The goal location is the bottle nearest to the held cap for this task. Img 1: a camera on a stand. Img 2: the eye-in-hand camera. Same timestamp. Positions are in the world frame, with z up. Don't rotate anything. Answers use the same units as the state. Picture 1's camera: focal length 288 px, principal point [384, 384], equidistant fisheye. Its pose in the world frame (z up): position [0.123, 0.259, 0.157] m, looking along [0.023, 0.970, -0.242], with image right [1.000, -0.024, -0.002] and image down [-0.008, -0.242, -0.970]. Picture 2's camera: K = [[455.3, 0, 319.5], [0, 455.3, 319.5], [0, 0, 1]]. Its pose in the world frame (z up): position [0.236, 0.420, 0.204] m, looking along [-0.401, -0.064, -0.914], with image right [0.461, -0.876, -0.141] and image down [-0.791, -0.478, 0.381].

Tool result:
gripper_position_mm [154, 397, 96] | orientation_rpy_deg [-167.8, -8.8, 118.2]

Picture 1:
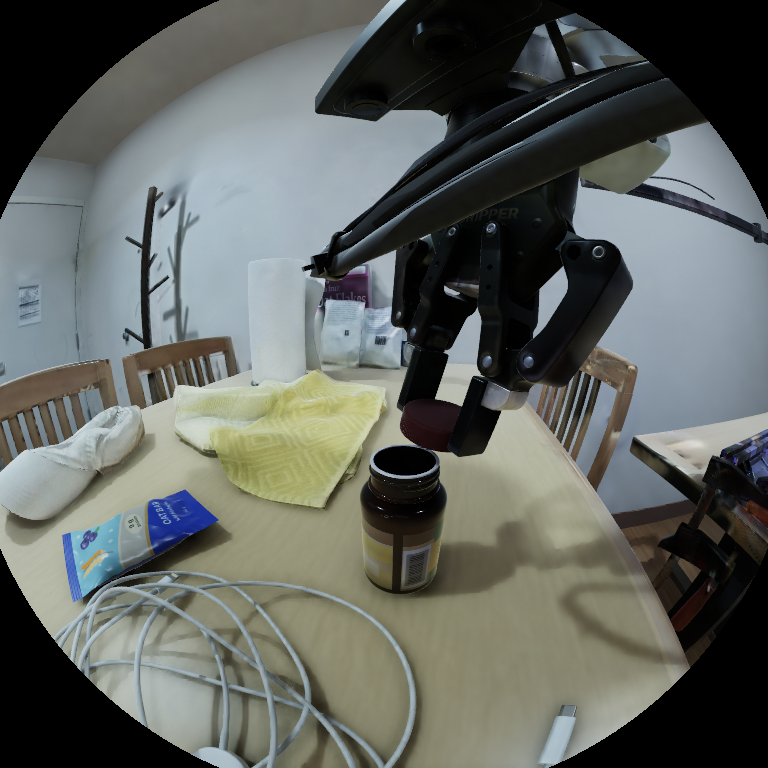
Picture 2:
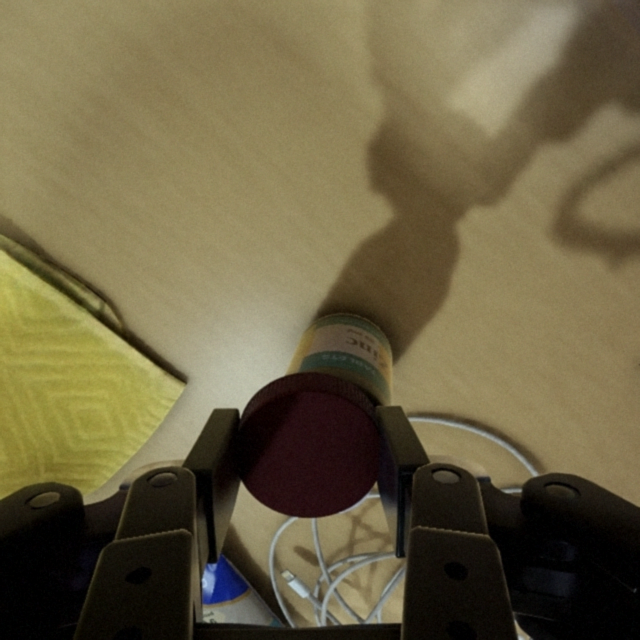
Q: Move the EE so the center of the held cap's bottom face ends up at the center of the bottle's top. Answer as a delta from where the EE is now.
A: [-18, -12, -10]
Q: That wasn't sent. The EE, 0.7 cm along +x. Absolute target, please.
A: [161, 397, 96]
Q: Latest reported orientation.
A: [-167.8, -8.8, 118.2]
